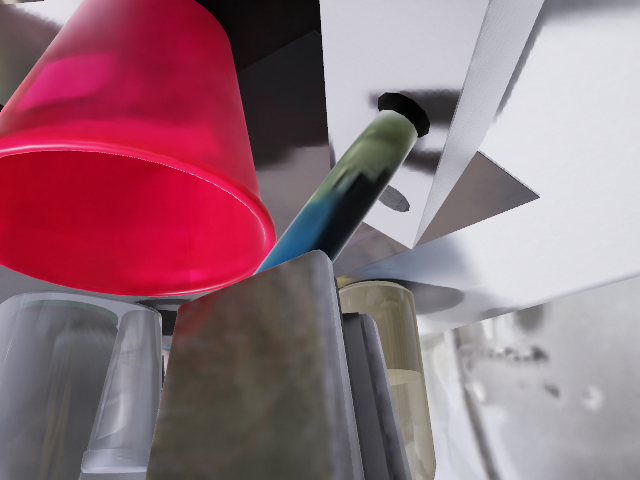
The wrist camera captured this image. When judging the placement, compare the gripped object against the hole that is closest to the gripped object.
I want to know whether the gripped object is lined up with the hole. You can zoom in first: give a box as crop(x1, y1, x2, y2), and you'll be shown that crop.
crop(220, 0, 530, 310)
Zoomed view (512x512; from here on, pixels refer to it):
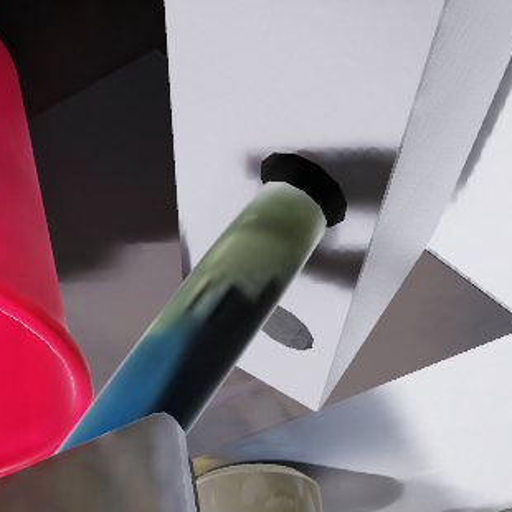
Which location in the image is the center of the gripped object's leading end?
x=292, y=210
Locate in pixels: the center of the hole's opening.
x=302, y=191
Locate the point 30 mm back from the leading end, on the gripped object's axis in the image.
x=153, y=398
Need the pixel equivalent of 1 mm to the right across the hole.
7.6
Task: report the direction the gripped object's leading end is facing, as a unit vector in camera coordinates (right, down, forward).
[0.56, -0.77, 0.31]
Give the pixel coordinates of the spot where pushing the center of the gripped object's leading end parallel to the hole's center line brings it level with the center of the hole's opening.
x=319, y=172
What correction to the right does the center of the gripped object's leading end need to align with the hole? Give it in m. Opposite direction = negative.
0.000
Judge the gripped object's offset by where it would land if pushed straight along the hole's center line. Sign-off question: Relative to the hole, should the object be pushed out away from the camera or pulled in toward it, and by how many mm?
Out away from the camera, 5 mm
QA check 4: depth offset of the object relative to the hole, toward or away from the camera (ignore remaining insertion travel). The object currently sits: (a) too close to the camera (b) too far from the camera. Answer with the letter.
a
